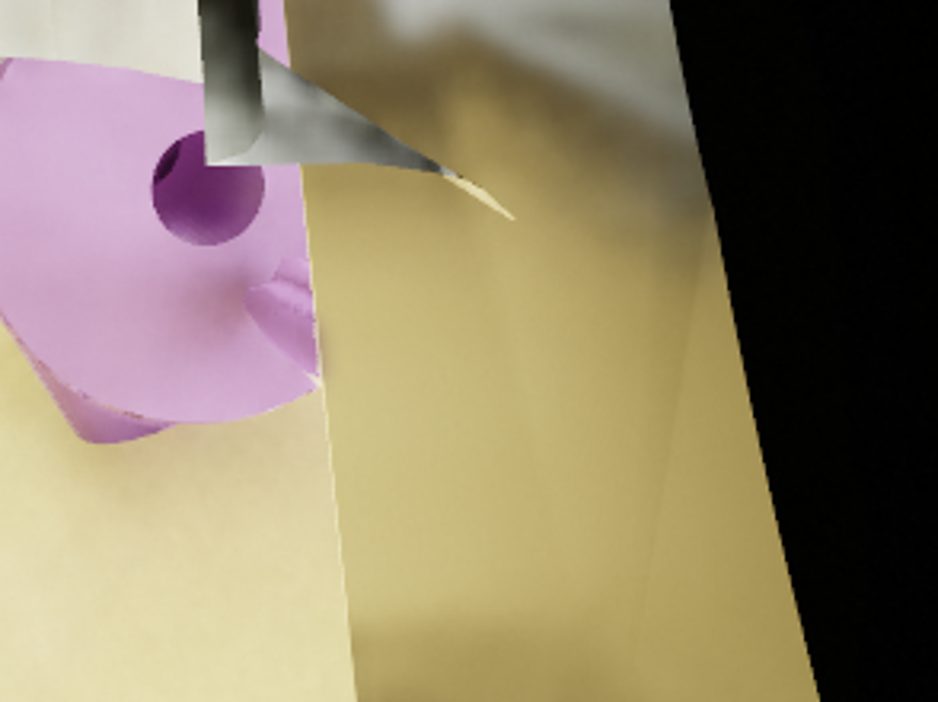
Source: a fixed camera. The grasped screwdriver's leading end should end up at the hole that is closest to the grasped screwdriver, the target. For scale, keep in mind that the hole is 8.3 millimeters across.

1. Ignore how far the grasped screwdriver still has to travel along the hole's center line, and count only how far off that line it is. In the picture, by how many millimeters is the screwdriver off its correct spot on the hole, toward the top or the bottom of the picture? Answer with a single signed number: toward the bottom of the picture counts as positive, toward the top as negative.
+7.4 mm

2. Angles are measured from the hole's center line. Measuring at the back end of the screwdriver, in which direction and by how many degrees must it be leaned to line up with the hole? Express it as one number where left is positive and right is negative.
-6°

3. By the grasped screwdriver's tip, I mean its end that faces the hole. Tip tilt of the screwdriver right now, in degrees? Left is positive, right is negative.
-6°

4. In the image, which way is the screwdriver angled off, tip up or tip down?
Tip down

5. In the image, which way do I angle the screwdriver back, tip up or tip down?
Tip up

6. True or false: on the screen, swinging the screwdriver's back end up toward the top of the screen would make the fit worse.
True

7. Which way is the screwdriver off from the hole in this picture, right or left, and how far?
Right, 4.5 mm

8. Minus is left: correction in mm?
-4.5 mm

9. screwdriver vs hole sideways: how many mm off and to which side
4.5 mm, right
